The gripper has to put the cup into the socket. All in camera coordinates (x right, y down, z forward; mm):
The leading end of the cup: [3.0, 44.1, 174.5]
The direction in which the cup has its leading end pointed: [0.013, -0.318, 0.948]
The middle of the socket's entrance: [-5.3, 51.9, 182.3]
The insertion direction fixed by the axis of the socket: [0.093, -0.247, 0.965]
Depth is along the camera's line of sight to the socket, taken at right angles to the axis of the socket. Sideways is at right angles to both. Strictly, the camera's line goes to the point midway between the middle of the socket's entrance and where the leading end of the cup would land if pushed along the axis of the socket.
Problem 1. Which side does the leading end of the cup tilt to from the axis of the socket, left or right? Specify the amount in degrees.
5.2° left
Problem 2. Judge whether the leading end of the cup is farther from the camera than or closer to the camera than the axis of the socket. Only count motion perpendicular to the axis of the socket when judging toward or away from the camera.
closer
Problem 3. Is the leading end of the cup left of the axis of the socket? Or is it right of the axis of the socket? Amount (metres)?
0.0070 m right
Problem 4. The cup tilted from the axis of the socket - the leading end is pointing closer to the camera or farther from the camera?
closer
